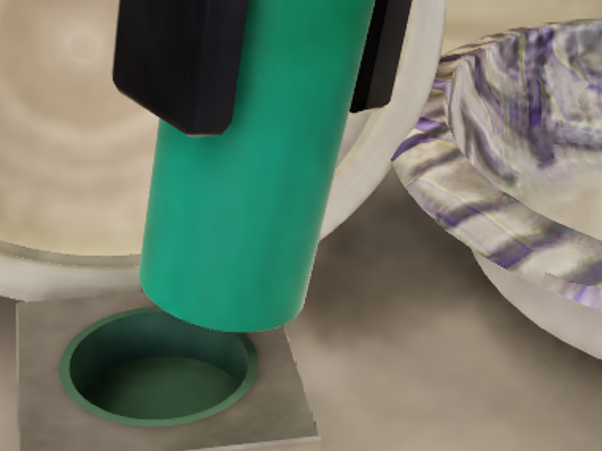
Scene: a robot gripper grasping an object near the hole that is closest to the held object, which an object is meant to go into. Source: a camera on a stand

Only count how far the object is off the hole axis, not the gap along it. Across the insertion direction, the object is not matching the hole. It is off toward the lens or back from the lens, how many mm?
Back from the lens, 5.8 mm.
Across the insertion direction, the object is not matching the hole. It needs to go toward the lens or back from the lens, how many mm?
Toward the lens, 5.8 mm.
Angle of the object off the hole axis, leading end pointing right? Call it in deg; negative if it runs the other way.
-9.9
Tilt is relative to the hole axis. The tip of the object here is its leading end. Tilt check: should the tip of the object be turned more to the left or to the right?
right
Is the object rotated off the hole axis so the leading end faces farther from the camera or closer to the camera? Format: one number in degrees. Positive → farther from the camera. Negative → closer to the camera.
-2.4
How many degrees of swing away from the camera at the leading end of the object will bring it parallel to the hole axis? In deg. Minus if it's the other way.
+2.4
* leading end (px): (222, 286)
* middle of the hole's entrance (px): (159, 362)
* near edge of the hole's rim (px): (159, 419)
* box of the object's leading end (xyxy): [138, 244, 303, 334]
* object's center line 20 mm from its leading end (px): (241, 184)
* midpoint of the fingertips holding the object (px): (254, 101)
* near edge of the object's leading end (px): (226, 333)
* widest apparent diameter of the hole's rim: 179 px
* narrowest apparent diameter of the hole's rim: 108 px
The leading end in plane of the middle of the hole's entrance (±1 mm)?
no
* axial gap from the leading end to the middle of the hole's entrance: 11.8 mm
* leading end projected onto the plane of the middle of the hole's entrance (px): (222, 340)
